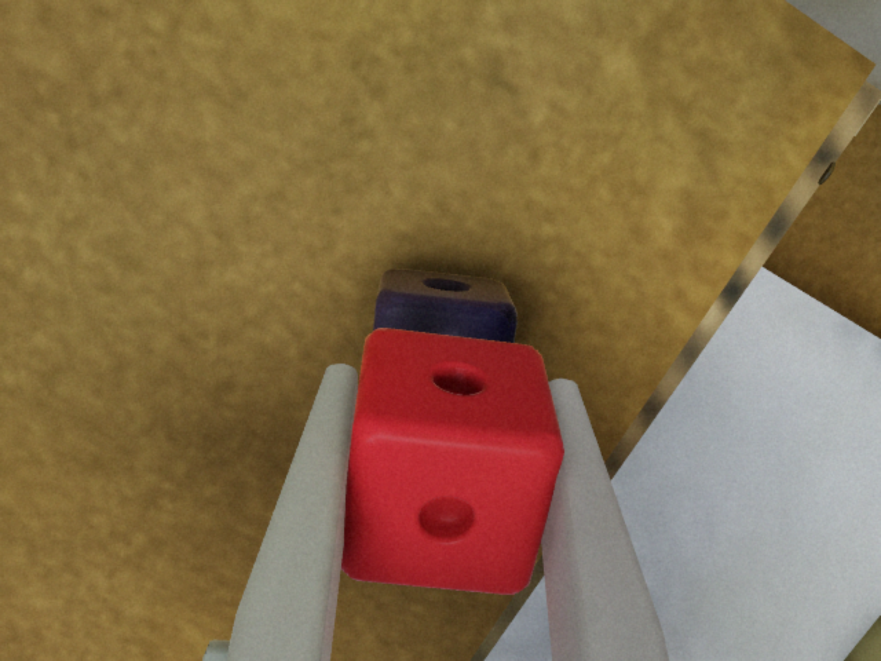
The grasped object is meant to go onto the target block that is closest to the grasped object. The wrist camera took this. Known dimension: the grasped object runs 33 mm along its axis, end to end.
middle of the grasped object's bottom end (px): (443, 404)
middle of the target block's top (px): (440, 369)
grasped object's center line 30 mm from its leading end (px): (446, 506)
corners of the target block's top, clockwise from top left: (378, 296), (517, 311), (498, 439), (365, 426)
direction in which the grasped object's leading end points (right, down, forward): [-0.01, -0.48, 0.88]
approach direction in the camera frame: [-0.02, -0.28, 0.96]
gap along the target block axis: 35.8 mm
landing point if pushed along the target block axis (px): (439, 350)
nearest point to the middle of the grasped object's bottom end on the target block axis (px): (444, 428)
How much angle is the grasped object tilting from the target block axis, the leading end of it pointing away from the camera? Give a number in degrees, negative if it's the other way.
-12
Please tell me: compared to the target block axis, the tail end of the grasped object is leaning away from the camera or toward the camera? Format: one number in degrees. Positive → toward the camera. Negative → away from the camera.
-12
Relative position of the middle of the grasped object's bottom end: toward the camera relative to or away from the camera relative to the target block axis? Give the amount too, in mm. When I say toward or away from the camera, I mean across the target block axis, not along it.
toward, 5.0 mm
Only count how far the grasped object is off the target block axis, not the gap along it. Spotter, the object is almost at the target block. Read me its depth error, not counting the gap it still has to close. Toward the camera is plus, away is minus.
+5.0 mm
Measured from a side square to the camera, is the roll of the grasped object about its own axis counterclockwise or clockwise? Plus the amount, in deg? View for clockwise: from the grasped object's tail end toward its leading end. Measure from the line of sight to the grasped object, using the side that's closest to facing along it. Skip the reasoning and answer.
clockwise, 10°
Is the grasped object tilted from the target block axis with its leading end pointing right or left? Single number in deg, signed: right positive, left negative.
1
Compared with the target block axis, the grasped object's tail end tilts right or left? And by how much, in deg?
left, 1°
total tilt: 13°
